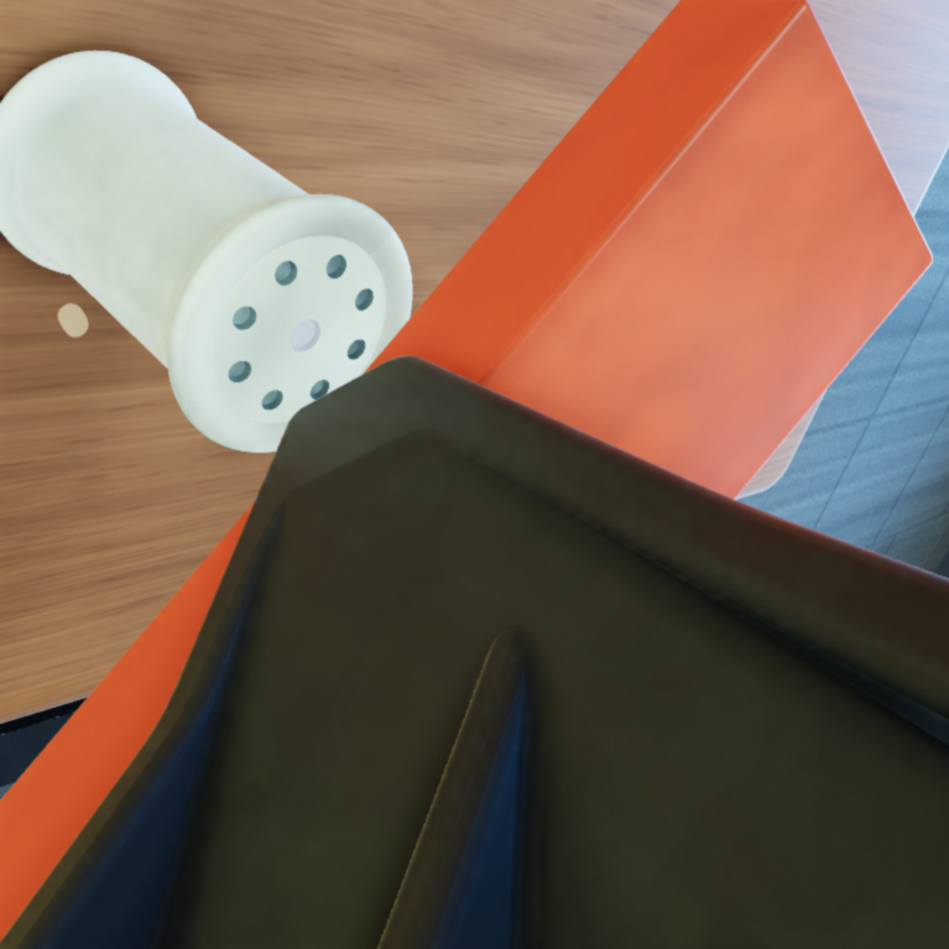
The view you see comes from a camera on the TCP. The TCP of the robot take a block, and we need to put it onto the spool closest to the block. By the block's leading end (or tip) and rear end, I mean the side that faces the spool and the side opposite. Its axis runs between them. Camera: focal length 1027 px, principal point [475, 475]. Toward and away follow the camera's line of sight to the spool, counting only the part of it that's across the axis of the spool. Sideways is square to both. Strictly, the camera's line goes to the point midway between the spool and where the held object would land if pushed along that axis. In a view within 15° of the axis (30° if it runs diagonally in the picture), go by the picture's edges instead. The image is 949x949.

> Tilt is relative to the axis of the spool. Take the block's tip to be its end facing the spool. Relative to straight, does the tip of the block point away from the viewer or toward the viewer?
away

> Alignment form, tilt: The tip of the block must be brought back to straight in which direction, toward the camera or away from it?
The tip must be brought back 18° toward the camera.

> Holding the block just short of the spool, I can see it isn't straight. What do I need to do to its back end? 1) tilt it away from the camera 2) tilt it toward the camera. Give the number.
1

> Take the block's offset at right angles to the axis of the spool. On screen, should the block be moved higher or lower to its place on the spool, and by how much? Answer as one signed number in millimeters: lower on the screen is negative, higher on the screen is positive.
+4.2 mm

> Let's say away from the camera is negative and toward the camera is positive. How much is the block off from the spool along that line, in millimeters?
+3.1 mm
